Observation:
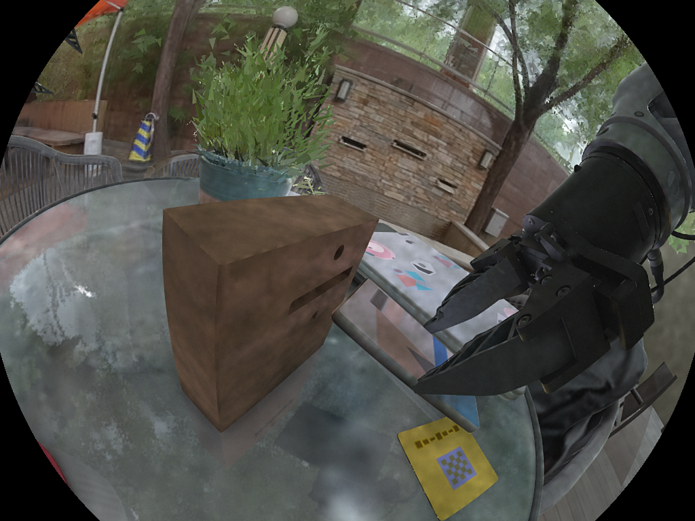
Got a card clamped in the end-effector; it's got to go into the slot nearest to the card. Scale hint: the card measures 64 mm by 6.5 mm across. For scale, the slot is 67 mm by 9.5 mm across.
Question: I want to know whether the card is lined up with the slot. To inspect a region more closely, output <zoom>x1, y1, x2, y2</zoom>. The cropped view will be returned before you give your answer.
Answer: <zoom>250, 121, 650, 521</zoom>
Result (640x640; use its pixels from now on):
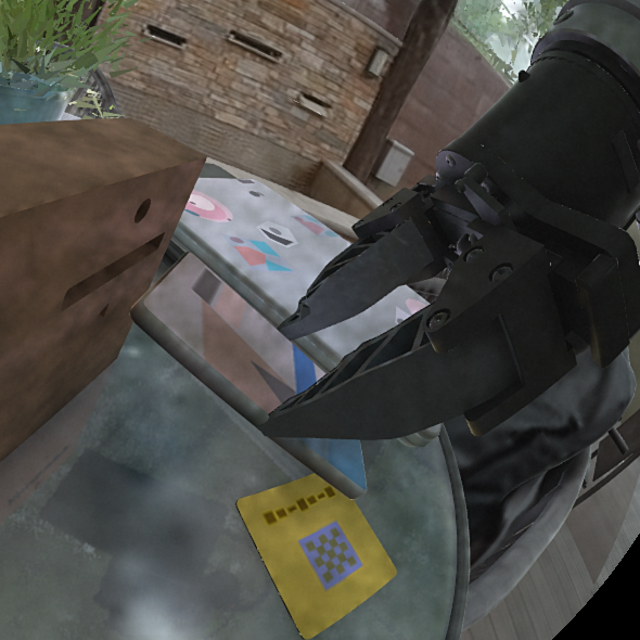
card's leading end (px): (162, 275)
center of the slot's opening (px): (121, 265)
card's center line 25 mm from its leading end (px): (212, 321)
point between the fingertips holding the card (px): (268, 378)
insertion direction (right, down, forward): [-0.82, -0.49, 0.30]
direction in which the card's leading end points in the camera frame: [-0.74, -0.67, 0.12]
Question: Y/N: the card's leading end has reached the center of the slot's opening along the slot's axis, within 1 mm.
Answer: no
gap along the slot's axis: 14.2 mm
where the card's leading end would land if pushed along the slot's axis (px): (131, 255)
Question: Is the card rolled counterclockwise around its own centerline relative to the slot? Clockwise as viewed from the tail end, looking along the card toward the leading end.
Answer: no
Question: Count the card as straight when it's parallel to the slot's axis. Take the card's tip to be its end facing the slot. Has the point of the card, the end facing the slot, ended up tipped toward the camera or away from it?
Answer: Toward the camera
